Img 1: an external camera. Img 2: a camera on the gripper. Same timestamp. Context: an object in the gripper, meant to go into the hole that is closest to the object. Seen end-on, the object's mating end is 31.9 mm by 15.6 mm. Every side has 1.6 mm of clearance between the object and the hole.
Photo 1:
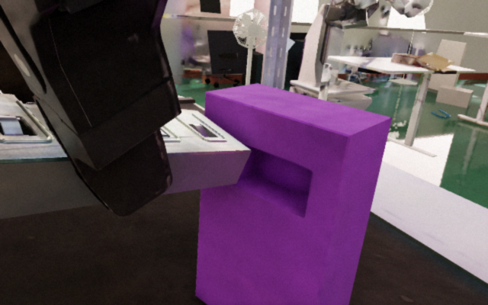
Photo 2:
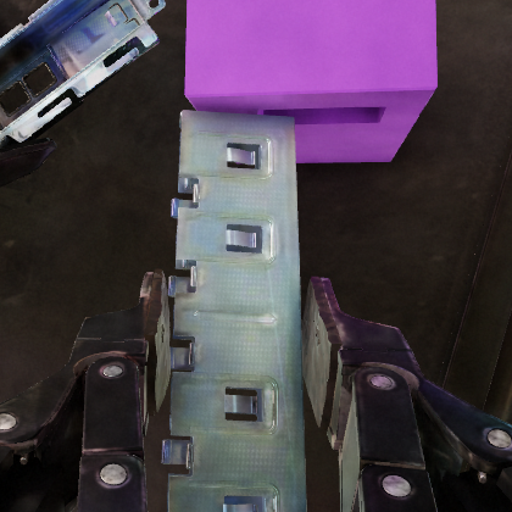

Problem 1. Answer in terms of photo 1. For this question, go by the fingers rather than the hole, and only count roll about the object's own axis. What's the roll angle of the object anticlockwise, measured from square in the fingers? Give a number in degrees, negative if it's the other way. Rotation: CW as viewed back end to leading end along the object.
-4

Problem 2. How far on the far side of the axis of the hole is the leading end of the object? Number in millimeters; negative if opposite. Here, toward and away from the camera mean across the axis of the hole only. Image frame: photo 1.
17

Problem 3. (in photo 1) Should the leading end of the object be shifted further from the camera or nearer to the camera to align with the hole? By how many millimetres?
nearer, 17 mm

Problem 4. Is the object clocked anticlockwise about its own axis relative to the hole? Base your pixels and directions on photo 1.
no

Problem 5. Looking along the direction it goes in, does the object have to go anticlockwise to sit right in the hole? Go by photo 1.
Yes

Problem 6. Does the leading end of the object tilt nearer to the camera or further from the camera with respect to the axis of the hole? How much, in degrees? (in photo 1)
further, 8°
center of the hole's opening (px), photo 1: [267, 177]
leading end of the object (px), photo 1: [217, 145]
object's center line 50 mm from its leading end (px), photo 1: [104, 150]
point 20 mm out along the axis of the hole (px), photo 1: [230, 194]
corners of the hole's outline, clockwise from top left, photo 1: [234, 139], [312, 169], [304, 219], [230, 183]
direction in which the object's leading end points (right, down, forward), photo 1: [0.60, -0.04, 0.80]
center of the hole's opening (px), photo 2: [320, 116]
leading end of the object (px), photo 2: [235, 120]
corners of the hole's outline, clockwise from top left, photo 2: [256, 109], [386, 106], [380, 122], [262, 125]
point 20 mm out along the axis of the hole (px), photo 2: [320, 185]
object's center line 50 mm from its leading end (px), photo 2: [231, 293]
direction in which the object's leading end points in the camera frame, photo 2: [0.04, -0.95, 0.32]
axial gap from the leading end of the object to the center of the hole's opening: 2 mm
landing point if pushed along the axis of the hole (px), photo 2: [235, 114]
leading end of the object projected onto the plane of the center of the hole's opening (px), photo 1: [221, 144]
